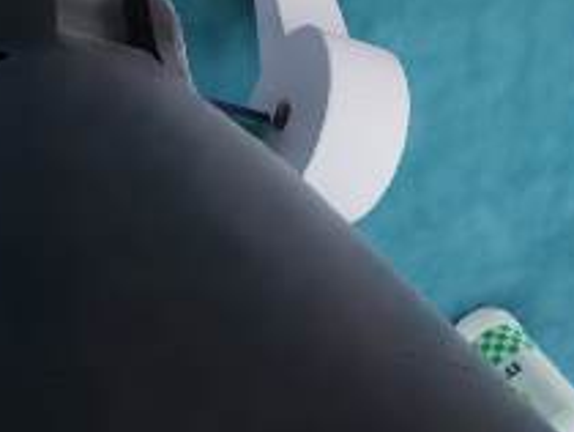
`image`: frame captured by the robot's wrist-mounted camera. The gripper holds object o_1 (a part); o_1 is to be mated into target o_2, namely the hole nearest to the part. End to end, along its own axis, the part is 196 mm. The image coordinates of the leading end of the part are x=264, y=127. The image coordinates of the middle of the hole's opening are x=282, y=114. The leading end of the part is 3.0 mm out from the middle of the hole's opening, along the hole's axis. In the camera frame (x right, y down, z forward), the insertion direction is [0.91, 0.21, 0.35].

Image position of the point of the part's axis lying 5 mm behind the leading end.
x=249, y=123

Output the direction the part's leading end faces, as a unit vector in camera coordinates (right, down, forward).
[0.84, 0.19, 0.50]

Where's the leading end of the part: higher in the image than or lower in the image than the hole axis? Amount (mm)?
4.7 mm lower

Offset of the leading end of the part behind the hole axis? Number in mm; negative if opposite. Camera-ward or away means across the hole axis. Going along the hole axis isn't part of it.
+2.5
